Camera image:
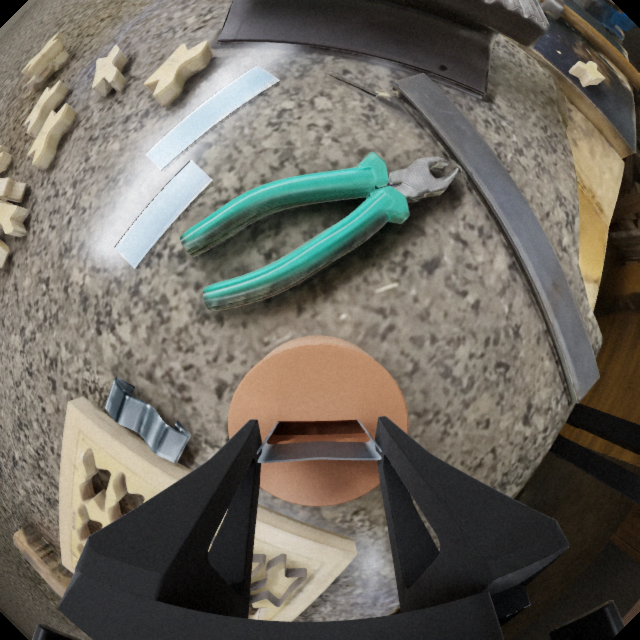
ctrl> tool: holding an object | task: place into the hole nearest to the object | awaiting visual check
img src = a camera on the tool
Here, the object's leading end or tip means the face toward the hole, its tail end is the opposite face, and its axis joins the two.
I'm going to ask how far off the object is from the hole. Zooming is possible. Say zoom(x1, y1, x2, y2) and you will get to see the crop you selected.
zoom(190, 310, 420, 540)
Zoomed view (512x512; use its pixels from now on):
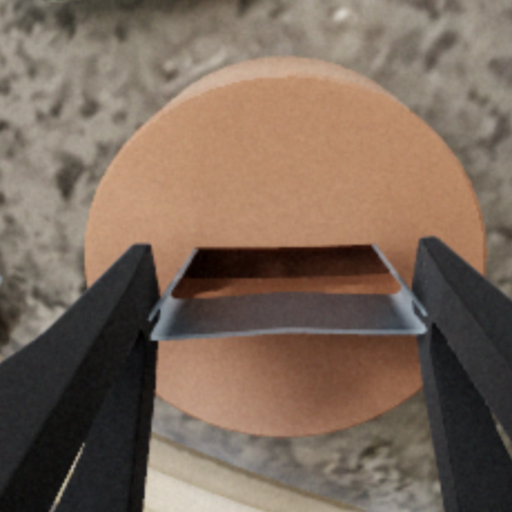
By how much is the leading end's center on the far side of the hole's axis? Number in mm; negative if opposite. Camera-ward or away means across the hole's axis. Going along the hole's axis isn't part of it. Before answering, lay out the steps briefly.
Leading end at (285, 275), hole at (285, 276)
Gap along the axis ≈ 3.1 mm
Pushed straight in, it lands at (285, 268)
Its miss has a component of 8.0 px nearer to the camera
Scale that way ≈ 4.56 px/mm
Offset = 8.0 / 4.56 = 1.8 mm
Final answer: -1.8
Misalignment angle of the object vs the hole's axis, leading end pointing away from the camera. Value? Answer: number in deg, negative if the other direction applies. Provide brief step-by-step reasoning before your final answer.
If it were straight, the object would be seen about 23° from end-on
It's seen about 14° from end-on
Its tail end leans 23 - 14 = 9° nearer to the camera, so its leading end points further from the camera
Final answer: 9
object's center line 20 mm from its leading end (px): (286, 304)
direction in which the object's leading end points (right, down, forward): [-0.02, 0.13, 0.99]
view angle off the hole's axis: 24°
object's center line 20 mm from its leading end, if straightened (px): (285, 321)
